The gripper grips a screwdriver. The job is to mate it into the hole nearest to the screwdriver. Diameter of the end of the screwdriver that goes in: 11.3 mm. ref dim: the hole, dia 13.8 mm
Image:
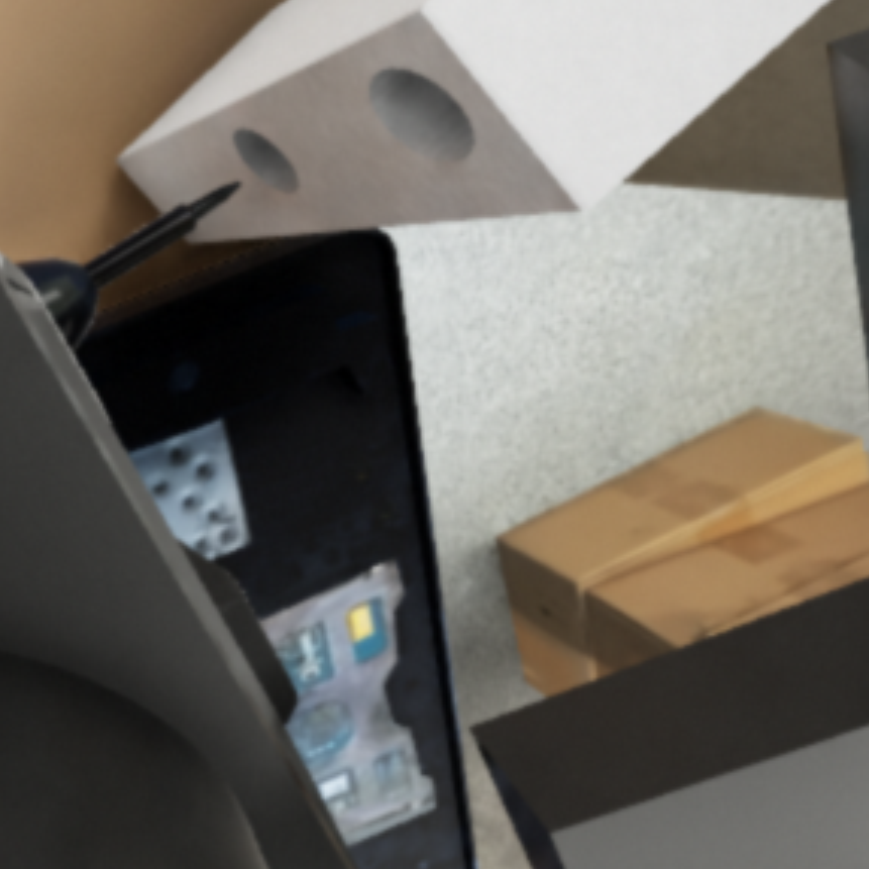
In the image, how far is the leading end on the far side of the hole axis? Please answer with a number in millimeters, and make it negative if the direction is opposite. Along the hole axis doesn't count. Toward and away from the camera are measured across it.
2
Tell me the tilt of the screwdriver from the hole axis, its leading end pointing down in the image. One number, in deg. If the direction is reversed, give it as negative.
11
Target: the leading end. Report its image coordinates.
(239, 182)
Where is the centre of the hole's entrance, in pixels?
(265, 161)
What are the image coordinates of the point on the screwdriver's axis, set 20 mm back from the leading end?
(134, 249)
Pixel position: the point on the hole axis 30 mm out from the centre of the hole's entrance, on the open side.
(126, 290)
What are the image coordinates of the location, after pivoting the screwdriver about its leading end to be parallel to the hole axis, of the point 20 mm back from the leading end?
(148, 267)
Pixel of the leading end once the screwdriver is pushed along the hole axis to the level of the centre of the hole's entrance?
(260, 164)
